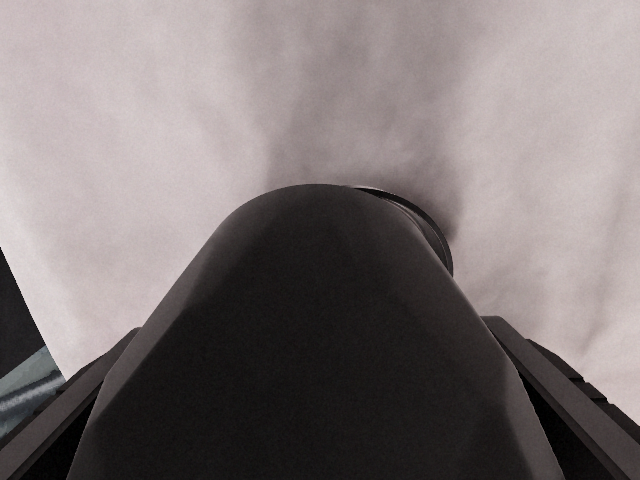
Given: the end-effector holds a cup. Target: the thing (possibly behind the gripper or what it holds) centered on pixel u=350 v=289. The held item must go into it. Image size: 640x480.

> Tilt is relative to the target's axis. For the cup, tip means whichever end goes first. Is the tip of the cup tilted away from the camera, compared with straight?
No

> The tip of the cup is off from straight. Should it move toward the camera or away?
away

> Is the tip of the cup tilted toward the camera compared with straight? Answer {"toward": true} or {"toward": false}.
{"toward": true}

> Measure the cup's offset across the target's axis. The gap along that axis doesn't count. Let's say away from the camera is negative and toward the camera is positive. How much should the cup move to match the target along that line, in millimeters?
-10.4 mm

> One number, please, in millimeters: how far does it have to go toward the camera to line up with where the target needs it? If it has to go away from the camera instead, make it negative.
-10.4 mm

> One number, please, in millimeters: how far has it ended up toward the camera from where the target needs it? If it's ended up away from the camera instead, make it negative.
+10.4 mm

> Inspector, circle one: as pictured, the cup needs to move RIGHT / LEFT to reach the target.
Right

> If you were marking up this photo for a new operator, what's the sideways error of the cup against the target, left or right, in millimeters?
Left, 12.1 mm

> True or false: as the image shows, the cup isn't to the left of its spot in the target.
False
